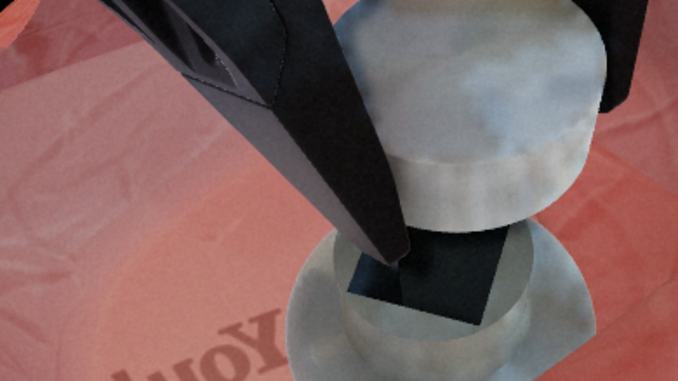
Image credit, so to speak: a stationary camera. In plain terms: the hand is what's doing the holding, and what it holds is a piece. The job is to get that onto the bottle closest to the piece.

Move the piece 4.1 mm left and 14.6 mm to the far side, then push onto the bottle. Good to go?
No. That move goes the wrong way. Swing the piece's back end 5° to the near side, pivoting on its leading end. Move the piece 4.1 mm left and 14.6 mm to the near side. Then push it straight on.
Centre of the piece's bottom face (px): (454, 128)
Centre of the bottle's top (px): (431, 250)
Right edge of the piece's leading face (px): (589, 124)
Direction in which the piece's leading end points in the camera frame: [0.13, 0.57, 0.81]
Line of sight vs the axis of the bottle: 30°
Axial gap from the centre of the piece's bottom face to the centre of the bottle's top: 11.8 mm
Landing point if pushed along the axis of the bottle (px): (454, 173)
